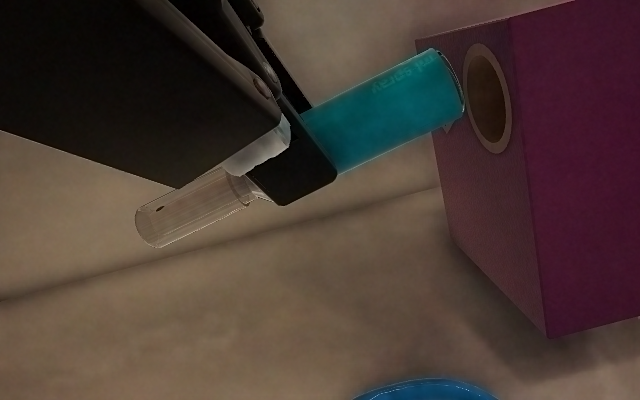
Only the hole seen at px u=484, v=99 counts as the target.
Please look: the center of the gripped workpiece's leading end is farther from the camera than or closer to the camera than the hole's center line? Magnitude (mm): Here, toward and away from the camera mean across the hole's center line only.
Farther, 14.2 mm
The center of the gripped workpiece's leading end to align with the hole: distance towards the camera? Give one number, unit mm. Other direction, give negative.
+14.2
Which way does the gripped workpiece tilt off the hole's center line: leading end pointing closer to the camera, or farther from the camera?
Closer
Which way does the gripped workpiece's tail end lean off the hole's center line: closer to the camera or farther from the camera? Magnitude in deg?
Farther, 8°
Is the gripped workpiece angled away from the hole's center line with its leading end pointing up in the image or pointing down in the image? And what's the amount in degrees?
Up, 11°
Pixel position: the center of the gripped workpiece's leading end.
(451,80)
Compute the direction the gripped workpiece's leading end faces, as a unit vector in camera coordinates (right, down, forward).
[0.89, -0.42, -0.16]
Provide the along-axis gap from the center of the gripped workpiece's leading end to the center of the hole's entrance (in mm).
3.3 mm
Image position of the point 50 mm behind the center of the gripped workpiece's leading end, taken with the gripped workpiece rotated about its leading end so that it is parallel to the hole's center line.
(296,121)
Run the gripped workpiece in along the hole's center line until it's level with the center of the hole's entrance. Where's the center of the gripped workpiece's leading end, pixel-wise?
(461,77)
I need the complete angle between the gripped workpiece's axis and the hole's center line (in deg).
14°
